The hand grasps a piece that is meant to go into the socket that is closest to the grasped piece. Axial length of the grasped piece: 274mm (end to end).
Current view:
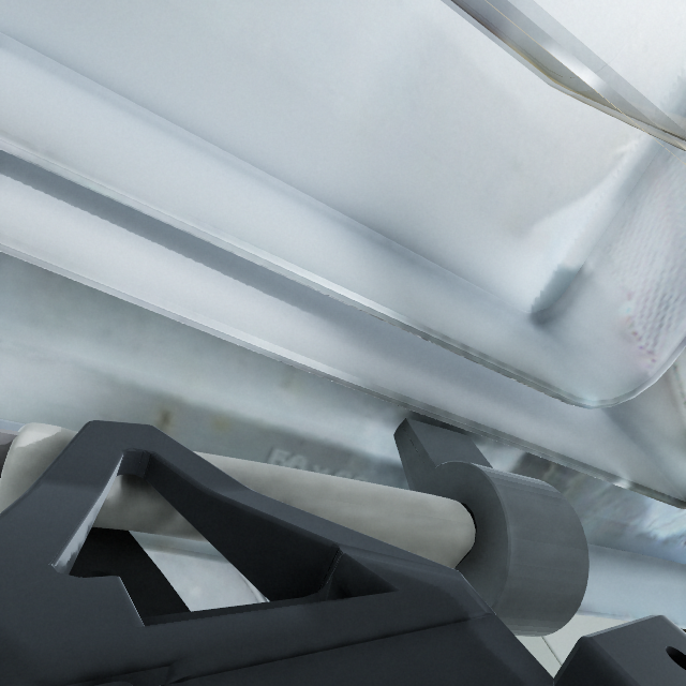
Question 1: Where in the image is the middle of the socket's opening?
[448, 540]
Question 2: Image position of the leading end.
[459, 542]
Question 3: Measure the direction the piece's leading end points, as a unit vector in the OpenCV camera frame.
[0.87, 0.29, 0.41]
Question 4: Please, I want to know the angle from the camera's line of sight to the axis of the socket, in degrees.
49°
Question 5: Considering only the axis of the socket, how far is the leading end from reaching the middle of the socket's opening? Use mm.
2.0 mm
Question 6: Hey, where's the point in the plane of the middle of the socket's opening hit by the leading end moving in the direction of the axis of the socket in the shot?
[464, 543]
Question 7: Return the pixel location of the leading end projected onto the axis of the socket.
[443, 539]
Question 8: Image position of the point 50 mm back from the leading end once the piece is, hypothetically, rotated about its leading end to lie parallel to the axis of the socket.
[311, 519]
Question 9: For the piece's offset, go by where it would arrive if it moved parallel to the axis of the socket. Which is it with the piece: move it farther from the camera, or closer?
Move it farther from the camera, 7.3 mm.
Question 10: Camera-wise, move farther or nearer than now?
Farther
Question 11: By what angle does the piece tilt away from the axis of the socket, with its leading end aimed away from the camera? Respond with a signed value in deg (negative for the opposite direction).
-1
